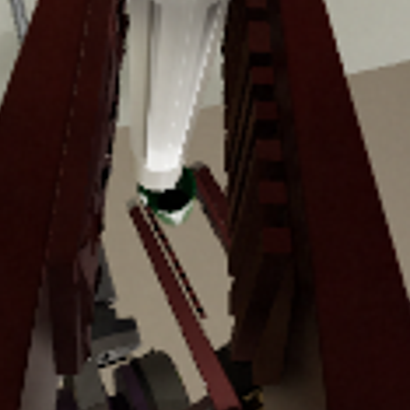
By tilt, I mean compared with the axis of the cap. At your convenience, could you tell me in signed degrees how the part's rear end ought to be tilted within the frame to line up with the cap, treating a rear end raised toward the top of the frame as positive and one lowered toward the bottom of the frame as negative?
-2°
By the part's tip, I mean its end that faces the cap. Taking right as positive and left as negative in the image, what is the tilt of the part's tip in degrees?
-5°
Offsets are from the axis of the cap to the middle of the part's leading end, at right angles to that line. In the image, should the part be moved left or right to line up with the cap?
Right
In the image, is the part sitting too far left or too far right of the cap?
Left
